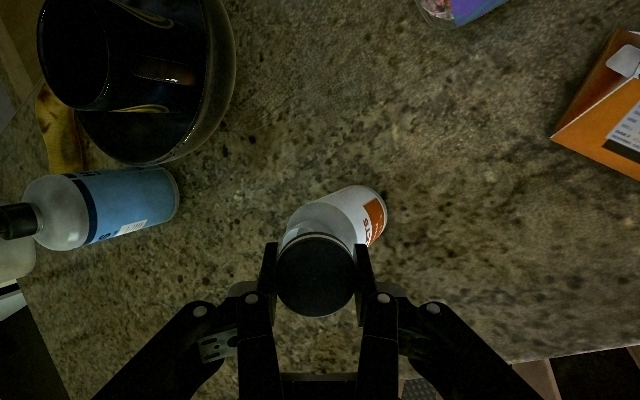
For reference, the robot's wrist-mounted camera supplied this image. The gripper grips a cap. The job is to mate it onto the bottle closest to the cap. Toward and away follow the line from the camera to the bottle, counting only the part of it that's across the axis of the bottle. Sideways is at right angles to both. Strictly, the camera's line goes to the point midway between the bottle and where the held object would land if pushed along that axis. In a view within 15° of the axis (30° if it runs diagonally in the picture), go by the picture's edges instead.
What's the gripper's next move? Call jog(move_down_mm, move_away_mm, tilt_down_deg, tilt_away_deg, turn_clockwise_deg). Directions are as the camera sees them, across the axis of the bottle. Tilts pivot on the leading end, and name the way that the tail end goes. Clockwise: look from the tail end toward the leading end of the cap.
jog(-11.3, 13.9, -16, 21, 0)
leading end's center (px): [315, 268]
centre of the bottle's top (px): [303, 251]
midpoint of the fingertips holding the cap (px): [315, 256]
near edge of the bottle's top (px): [321, 237]
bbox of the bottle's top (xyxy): [280, 225, 327, 276]
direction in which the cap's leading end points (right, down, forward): [-0.02, -0.19, 0.98]
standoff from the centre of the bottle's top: 20.3 mm
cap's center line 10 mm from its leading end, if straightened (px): [306, 276]
